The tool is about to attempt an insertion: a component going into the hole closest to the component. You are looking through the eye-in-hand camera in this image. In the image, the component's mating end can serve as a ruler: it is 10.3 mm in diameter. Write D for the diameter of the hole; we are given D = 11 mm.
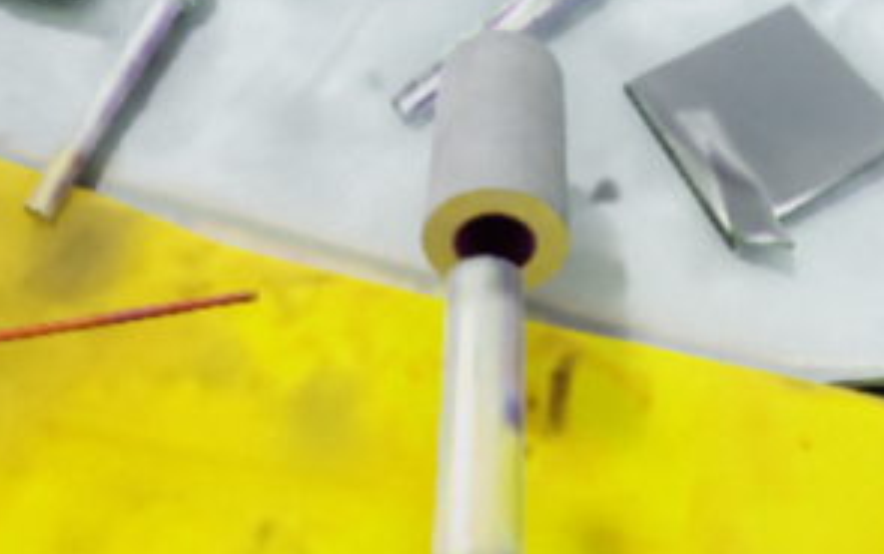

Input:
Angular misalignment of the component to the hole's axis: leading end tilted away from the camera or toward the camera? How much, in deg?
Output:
Toward, 16.9 deg
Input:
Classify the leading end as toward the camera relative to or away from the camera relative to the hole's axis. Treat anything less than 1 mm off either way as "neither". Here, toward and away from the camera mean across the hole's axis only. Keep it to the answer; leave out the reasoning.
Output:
Toward
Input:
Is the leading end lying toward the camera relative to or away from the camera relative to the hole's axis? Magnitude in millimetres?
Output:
Toward, 5 mm
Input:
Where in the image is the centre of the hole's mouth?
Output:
[494, 244]
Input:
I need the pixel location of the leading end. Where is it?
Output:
[485, 272]
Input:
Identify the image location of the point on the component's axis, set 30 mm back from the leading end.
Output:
[479, 495]
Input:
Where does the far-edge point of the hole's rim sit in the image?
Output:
[493, 272]
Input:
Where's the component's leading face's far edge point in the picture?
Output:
[484, 290]
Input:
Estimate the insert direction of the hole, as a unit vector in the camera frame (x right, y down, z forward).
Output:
[0.04, -0.77, 0.64]
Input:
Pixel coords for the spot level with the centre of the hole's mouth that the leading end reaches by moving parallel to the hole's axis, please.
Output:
[488, 217]
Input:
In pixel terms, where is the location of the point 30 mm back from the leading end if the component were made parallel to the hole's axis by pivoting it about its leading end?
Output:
[476, 462]
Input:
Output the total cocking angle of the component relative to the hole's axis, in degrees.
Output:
16.9 deg
